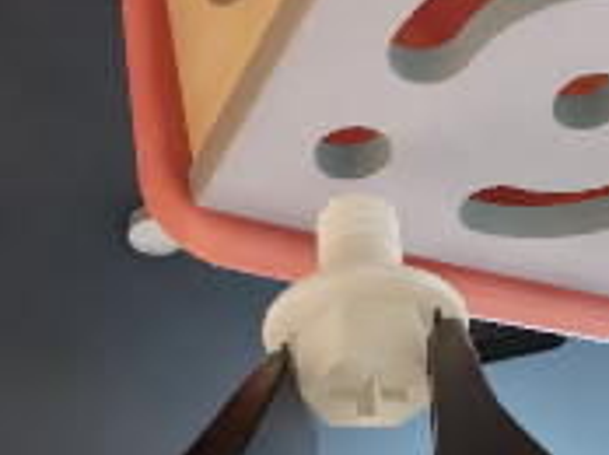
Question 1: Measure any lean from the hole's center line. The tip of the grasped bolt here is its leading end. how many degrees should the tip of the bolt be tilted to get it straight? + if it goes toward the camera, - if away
+5°

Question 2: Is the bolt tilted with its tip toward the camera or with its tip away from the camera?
It's tilted 5° with its tip away from the camera.

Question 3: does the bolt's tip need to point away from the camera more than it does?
no

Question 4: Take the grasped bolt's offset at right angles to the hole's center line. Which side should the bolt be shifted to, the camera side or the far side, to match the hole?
The far side, 4.9 mm.

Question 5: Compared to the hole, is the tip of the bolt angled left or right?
Right.

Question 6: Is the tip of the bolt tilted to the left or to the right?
The tip is tilted to the right.
